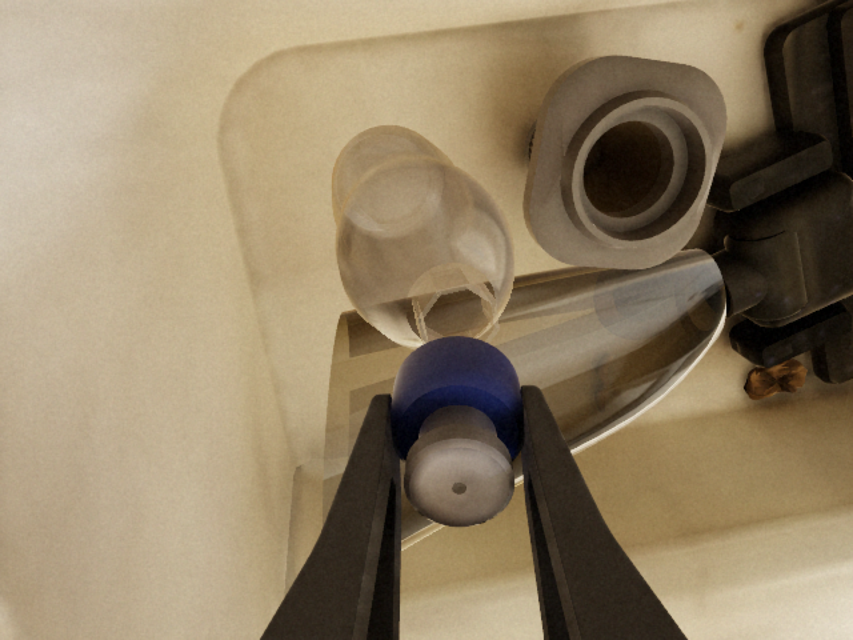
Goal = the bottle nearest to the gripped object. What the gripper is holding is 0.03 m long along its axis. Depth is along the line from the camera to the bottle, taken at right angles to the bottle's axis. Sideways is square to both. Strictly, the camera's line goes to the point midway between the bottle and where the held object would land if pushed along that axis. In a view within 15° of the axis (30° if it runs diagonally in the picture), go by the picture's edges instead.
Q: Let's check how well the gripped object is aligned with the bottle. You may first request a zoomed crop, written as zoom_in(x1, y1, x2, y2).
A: zoom_in(260, 280, 590, 610)
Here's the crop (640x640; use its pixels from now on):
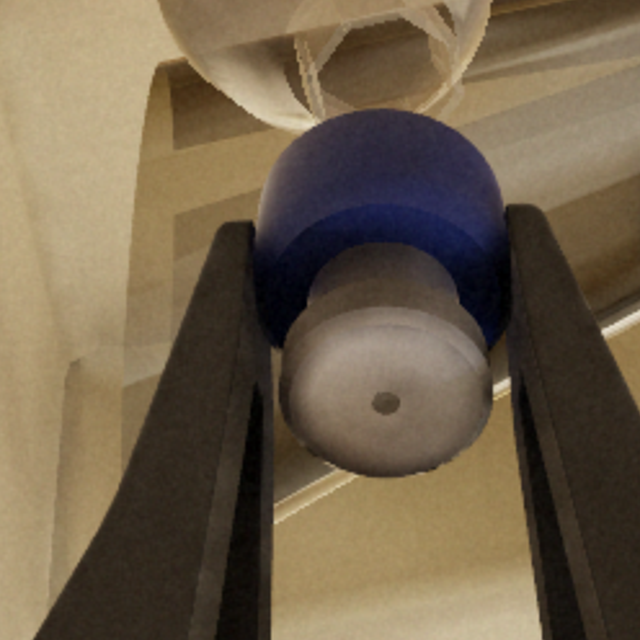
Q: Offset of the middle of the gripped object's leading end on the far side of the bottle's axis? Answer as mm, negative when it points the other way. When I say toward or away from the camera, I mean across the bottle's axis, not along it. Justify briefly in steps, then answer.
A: Leading end at (380, 218), bottle at (386, 84)
Gap along the axis ≈ 26.1 mm
Pushed straight on, it lands at (340, 116)
Its miss has a component of 10.5 px farther from the camera
Scale that way ≈ 6.97 px/mm
Offset = 10.5 / 6.97 = 1.5 mm
=> 1.5
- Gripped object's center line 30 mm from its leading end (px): (385, 403)
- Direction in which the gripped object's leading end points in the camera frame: [0.03, -0.41, 0.91]
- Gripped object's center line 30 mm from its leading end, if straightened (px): (450, 396)
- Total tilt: 10 degrees
